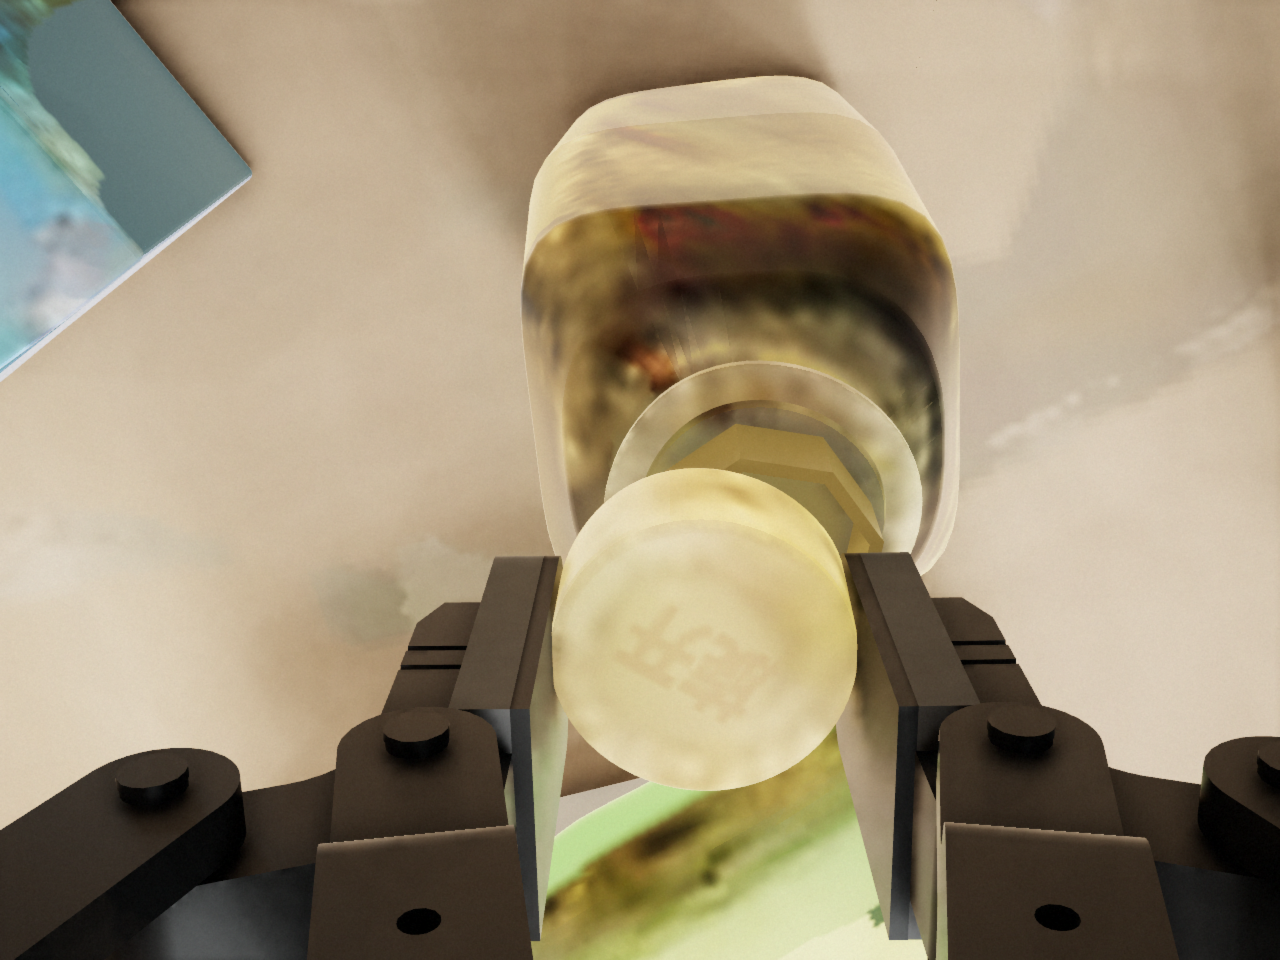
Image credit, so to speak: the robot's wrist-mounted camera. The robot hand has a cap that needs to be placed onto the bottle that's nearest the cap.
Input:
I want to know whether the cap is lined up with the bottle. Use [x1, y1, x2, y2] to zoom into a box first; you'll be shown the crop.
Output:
[370, 310, 990, 930]
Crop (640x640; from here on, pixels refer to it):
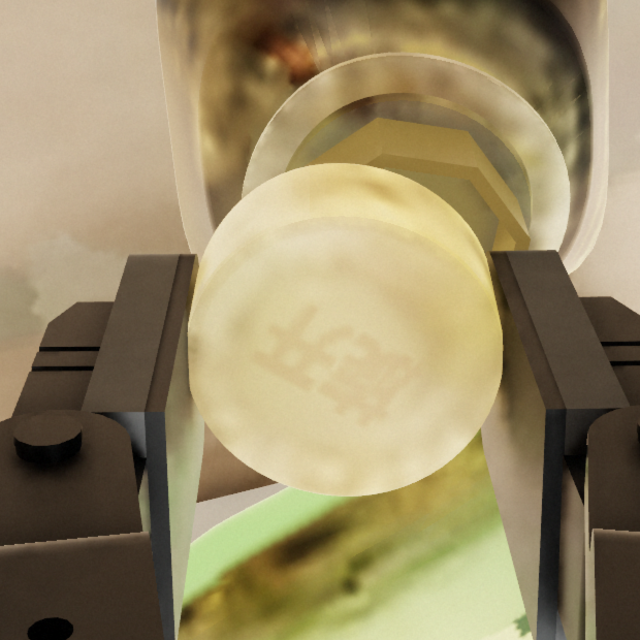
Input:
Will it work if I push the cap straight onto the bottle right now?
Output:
No. Tilt the cap's rear end 4° to the far side, pivoting on its leading end. Move the cap 7.0 mm right and 1.9 mm to the near side. Then guide it straight on.
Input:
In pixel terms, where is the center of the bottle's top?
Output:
(408, 265)
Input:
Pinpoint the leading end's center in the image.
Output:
(342, 298)
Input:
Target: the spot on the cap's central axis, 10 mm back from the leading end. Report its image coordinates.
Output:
(348, 339)
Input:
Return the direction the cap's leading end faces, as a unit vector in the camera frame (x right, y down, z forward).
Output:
[-0.01, -0.31, 0.95]
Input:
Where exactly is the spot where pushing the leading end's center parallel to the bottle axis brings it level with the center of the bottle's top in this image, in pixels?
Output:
(342, 289)
